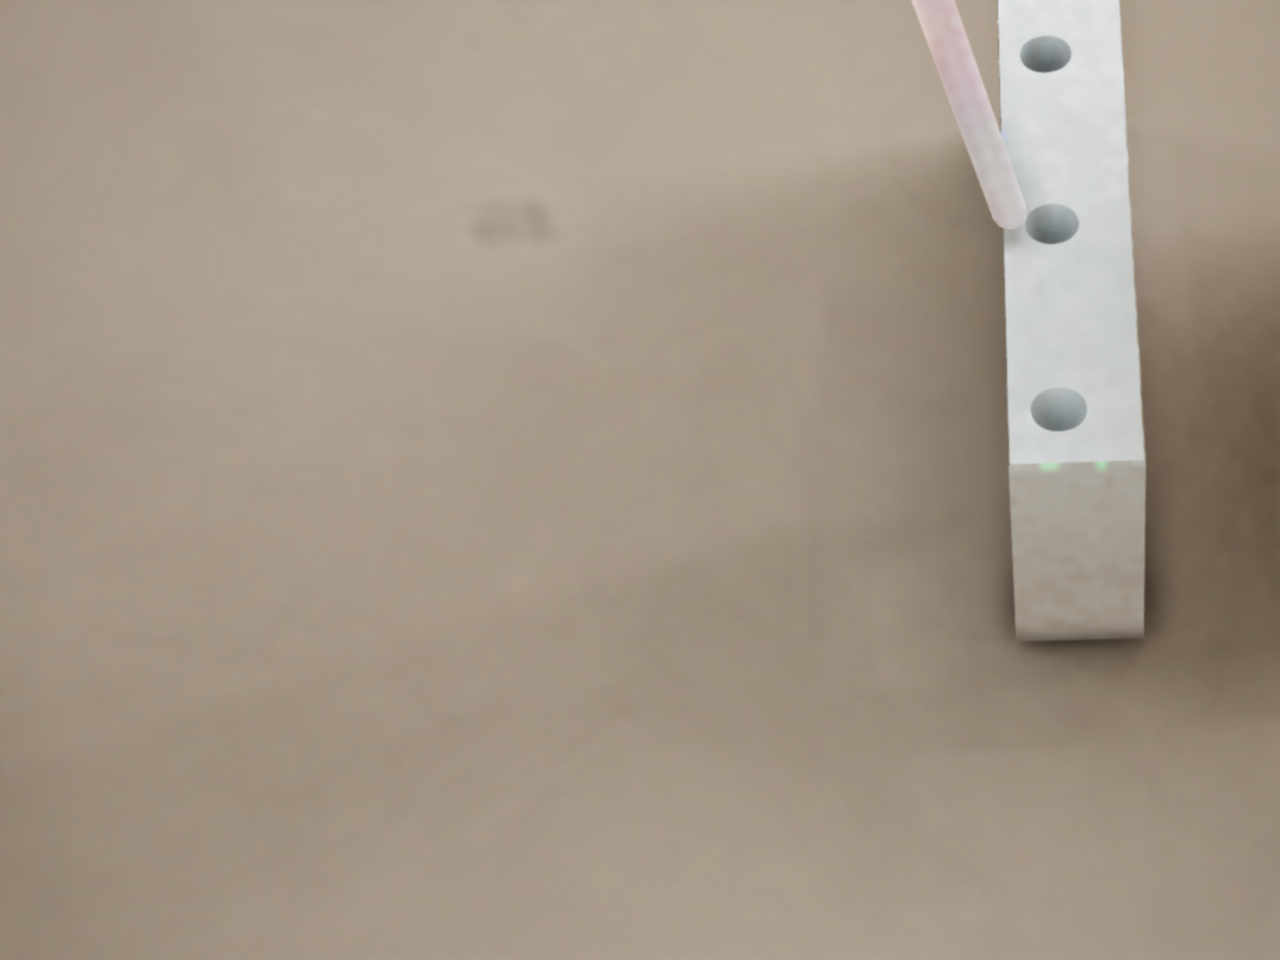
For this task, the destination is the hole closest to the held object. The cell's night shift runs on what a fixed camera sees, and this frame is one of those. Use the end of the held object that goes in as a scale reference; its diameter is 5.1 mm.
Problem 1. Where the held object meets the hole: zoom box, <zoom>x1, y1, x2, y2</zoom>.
<zoom>850, 40, 1100, 290</zoom>
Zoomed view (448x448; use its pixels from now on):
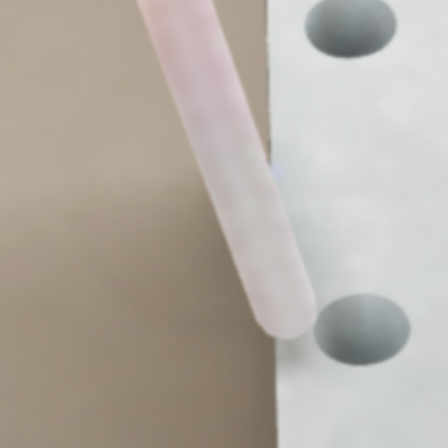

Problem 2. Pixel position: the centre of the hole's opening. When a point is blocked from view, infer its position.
(361,329)

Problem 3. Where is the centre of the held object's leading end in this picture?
(292,326)

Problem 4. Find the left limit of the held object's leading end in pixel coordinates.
(263,332)

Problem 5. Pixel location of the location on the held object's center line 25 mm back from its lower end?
(206,89)

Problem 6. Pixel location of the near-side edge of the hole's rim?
(363,365)

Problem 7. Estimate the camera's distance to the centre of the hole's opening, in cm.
45.8 cm

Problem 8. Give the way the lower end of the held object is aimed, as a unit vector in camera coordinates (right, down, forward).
[0.33, 0.66, 0.68]

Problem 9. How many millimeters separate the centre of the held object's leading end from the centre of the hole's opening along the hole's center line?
1.8 mm

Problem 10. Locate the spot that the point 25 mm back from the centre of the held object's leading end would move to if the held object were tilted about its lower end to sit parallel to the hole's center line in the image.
(283,102)

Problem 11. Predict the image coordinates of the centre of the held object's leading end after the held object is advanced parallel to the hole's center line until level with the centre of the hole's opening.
(292,341)

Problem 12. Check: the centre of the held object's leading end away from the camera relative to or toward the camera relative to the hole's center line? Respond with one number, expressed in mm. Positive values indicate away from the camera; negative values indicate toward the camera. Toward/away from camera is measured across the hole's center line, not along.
-1.0

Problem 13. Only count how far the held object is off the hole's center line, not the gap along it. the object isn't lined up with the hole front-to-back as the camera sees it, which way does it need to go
back, away from the camera

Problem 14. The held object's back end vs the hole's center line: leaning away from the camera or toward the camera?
away
